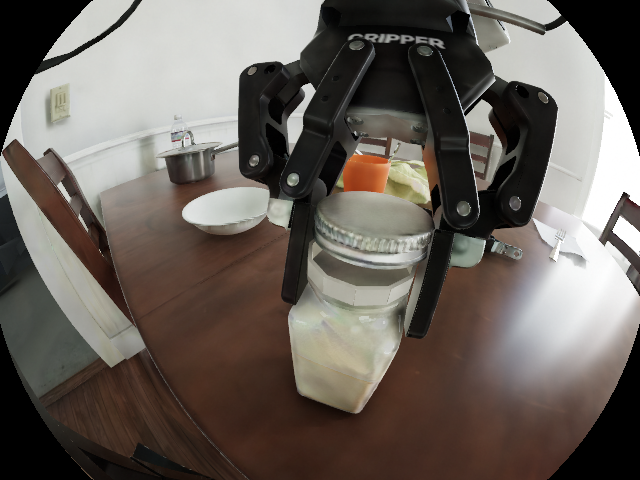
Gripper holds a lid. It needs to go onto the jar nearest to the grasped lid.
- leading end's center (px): (372,234)
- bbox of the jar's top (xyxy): [307, 226, 418, 289]
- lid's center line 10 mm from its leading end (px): (376,209)
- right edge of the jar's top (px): (418,260)
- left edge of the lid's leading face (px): (314,224)
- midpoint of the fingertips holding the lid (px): (353,319)
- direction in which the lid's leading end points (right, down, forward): [-0.04, 0.86, 0.50]
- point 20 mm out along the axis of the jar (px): (371,195)
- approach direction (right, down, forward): [-0.03, 0.86, 0.51]
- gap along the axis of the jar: 2.1 mm
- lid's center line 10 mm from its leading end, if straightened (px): (376,209)
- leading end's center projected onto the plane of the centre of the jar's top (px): (371,239)
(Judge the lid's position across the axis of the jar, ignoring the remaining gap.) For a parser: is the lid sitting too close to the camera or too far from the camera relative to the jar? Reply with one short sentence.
It is too far from the camera.
